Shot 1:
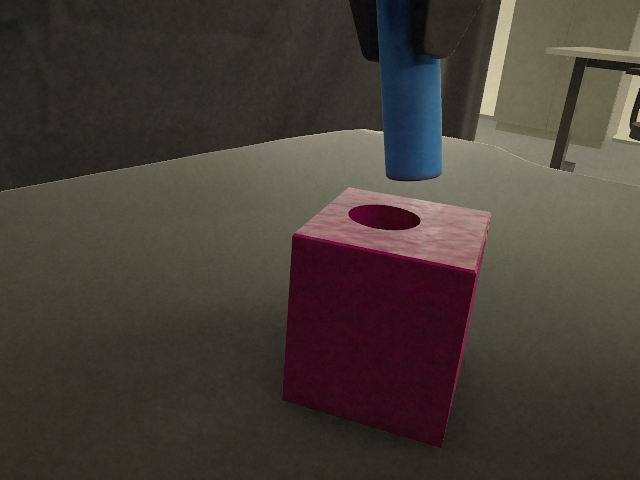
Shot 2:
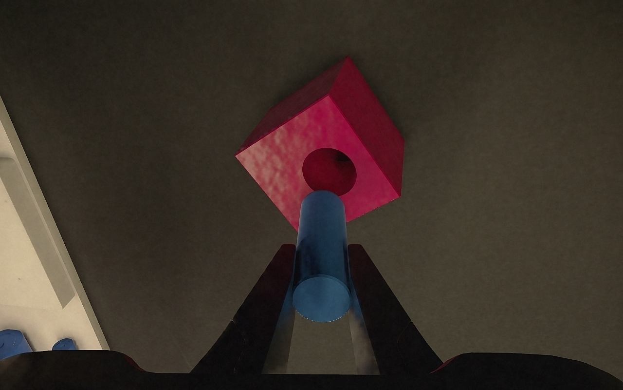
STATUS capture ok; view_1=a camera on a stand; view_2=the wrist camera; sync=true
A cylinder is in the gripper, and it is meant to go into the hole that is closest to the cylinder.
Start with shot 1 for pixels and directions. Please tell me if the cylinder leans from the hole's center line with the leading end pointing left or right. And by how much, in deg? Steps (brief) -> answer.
Leading end at x=414, y=175
30 mm back along its center line: x=410, y=65
If it were straight, that would be at x=430, y=65
The difference has a component of 19.9 px left
At about 3.81 px/mm, that's 19.9 / 3.81 = 5.2 mm
Its tail end leans asin(5.2 / 30) = 10° that way, so its leading end points right
Answer: Right, 10°

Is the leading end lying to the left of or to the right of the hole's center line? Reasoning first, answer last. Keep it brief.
Leading end at x=414, y=175, hole at x=384, y=216
Gap along the axis ≈ 11.2 mm
Pushed straight in, it lands at x=409, y=213
Its miss has a component of 24.3 px right
Scale that way ≈ 3.52 px/mm
Offset = 24.3 / 3.52 = 6.9 mm
Answer: Right

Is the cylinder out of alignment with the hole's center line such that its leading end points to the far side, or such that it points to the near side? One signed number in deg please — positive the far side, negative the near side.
-4

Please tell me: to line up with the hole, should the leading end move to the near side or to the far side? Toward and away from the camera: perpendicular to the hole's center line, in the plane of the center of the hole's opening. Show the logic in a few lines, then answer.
Shot 1: leading end at x=414, y=175, hole at x=384, y=216
Shot 2: leading end at x=322, y=209, hole at x=329, y=173
Let g be the gap along the axis, d the offset away from shot 1's camera, and s the offset to the right in shot 1
s ≈ 6.9 mm
In shot 1 it looks 12.5 mm out along the axis: 0.94 g + 0.33 d - 0.01 s = 12.5
In shot 2 it looks 2.2 mm across the axis (right is positive): 0.89 d - 0.46 s = 2.2
Solving: g = 11.3 mm, d = 6.0 mm
Answer: Near side
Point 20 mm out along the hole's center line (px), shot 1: x=392, y=146
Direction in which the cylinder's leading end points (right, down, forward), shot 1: [0.09, 0.95, 0.29]
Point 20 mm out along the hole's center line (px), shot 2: x=319, y=200
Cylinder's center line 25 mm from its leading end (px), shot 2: x=321, y=246
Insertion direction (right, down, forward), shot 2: [0.20, -0.51, 0.84]
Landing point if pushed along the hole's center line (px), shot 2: x=327, y=193
